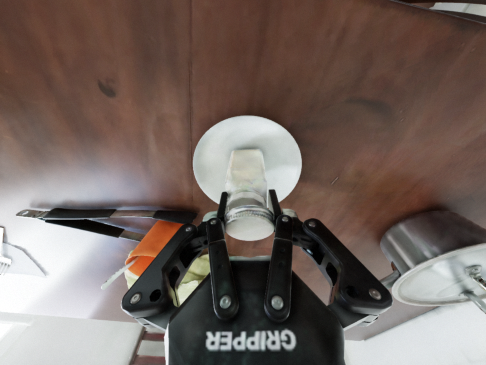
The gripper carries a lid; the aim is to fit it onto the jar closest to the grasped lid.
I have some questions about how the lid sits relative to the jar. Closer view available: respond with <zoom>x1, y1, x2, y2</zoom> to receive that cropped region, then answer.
<zoom>190, 170, 290, 270</zoom>
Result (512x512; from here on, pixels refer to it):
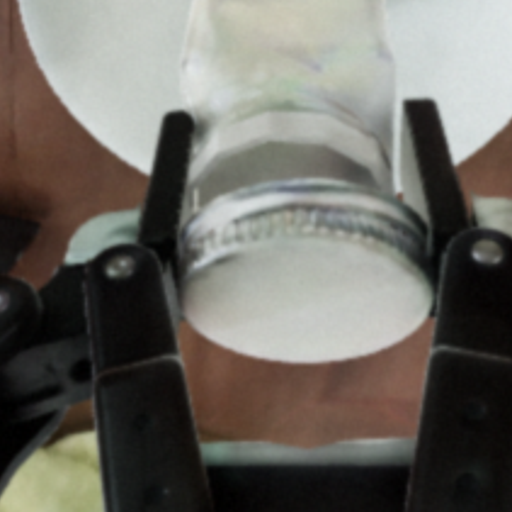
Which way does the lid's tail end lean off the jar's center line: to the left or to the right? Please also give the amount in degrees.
Right, 0.1°
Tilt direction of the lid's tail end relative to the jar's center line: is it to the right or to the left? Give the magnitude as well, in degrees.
Right, 0.1°
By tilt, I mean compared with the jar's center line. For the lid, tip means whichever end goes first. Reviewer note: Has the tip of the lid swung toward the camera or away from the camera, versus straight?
The tip has swung 10.5° toward the camera.
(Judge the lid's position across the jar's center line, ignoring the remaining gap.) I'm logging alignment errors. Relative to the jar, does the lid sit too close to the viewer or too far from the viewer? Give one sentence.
It sits too far from the viewer.
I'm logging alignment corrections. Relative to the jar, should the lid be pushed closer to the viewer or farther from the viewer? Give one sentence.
It should be pushed closer to the viewer.
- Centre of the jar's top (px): x=289, y=216
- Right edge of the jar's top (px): x=396, y=217
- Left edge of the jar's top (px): x=183, y=216
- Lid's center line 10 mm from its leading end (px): x=305, y=306
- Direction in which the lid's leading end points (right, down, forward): [0.02, -0.71, 0.71]
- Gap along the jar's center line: 7.3 mm
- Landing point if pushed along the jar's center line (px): x=304, y=223
